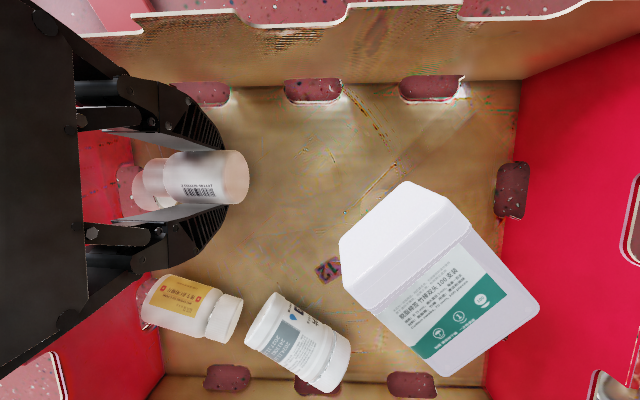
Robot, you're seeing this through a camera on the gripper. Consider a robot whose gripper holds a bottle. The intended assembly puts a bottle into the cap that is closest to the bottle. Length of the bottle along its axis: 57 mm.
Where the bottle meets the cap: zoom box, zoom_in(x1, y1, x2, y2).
zoom_in(90, 60, 280, 250)
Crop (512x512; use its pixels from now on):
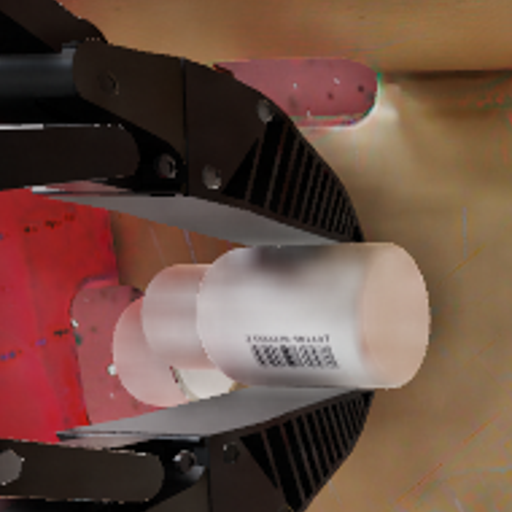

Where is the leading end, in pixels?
[187, 317]

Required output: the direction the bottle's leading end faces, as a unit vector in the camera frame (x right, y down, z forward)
[-0.98, -0.01, 0.20]

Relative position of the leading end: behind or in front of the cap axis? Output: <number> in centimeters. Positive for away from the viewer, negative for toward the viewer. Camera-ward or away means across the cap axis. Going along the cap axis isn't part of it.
-1.23

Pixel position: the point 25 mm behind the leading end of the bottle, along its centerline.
[276, 317]

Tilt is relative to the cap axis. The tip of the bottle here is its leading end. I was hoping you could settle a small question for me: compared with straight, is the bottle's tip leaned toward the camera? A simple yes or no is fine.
No

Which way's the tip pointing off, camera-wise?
Away from the camera.

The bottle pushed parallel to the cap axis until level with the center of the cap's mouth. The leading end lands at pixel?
[175, 318]

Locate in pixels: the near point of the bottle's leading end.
[141, 316]

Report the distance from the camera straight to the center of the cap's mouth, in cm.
21.4 cm

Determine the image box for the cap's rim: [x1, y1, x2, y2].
[175, 300, 239, 398]

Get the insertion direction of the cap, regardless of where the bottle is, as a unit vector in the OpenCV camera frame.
[-1.00, 0.01, 0.06]
